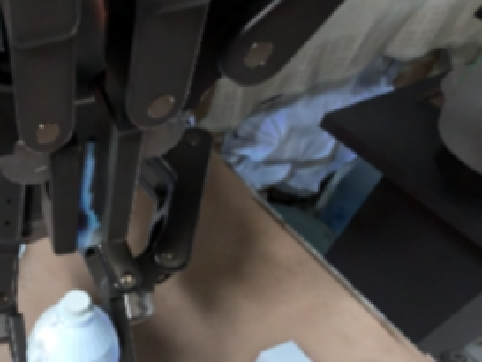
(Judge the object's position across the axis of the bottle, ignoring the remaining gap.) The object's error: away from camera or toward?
Away from the camera.
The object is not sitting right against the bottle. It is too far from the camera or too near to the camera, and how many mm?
Too far from the camera, by 7.9 mm.
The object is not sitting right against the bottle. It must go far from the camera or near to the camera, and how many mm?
Near to the camera, by 7.9 mm.
